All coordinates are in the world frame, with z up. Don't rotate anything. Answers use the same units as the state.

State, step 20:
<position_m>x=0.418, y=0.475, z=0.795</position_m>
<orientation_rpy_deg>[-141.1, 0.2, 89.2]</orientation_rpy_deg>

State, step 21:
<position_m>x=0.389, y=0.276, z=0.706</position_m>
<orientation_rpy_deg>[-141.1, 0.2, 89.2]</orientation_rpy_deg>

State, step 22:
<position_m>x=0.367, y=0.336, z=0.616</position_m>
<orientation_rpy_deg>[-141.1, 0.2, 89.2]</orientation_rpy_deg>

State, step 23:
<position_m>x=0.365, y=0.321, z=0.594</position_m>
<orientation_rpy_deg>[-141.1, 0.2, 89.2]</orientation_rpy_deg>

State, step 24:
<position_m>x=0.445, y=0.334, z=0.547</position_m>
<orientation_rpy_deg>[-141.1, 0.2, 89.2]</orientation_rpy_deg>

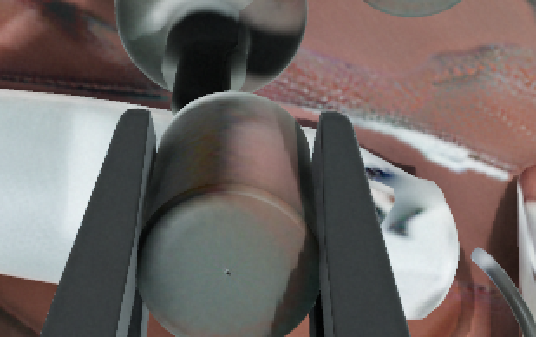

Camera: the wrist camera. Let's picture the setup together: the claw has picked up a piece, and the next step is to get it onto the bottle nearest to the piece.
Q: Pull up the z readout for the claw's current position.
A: 0.547
